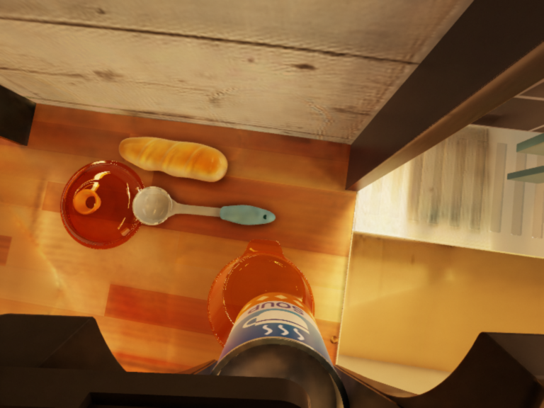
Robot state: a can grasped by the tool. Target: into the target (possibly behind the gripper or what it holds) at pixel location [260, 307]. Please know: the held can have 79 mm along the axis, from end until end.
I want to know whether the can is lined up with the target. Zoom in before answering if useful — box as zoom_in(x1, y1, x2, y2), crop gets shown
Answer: zoom_in(200, 138, 470, 408)
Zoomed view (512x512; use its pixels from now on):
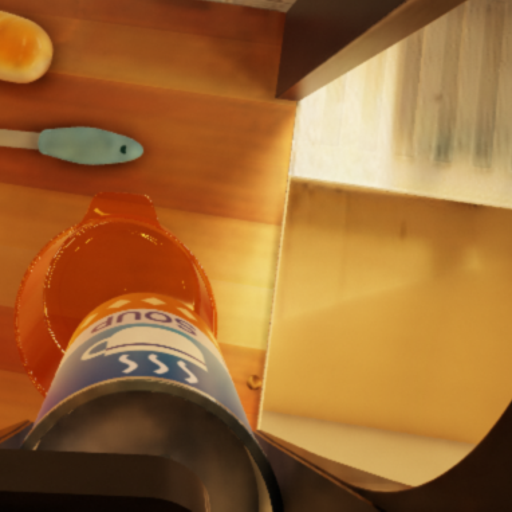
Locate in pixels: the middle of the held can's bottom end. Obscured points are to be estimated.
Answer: (143, 375)
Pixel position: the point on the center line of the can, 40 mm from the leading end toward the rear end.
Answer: (142, 433)
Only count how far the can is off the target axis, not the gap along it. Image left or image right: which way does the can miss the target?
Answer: Image right
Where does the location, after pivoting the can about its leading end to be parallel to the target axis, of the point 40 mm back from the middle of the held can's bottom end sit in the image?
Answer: (139, 433)
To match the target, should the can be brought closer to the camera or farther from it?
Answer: Closer
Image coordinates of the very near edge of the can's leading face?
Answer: (155, 293)
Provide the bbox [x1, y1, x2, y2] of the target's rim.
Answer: [18, 222, 211, 423]
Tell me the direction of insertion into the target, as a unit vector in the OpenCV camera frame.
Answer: [0.04, 0.08, 1.00]
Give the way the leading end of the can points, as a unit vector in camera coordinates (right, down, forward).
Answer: [0.02, 0.08, 1.00]
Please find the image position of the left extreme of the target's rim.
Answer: (19, 304)
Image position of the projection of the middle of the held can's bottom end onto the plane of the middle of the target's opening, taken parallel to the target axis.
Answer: (143, 372)
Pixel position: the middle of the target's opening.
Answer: (114, 320)
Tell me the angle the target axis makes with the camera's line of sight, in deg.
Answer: 19°
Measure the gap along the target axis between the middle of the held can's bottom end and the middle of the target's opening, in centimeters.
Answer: 0.25 cm
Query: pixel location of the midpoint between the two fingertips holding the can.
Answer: (138, 438)
